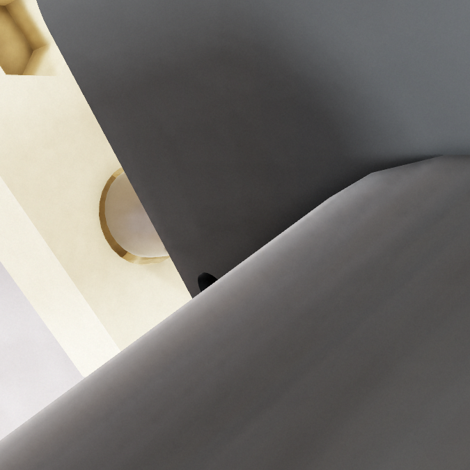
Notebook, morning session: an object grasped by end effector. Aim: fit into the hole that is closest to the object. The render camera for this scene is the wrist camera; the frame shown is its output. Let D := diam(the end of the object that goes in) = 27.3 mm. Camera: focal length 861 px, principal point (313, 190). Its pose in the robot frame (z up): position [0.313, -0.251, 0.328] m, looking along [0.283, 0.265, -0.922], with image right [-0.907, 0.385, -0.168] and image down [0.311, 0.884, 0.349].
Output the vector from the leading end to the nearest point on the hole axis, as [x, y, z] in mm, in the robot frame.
[-0.8, 0.9, -1.3]

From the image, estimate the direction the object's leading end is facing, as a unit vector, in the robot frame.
[0.86, 0.06, -0.51]

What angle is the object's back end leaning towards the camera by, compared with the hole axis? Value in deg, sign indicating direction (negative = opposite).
1

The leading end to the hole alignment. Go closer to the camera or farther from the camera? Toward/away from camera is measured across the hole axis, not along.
Farther

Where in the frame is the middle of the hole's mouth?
(145, 212)

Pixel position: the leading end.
(143, 212)

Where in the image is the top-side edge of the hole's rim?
(139, 160)

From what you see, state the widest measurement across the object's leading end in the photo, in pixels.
91

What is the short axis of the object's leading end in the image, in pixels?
78

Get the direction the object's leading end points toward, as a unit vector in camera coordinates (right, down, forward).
[-0.67, 0.14, 0.73]

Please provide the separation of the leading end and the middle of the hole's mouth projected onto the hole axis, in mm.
2

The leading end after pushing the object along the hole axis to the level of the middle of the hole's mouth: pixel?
(140, 212)

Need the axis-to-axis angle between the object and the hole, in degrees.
3
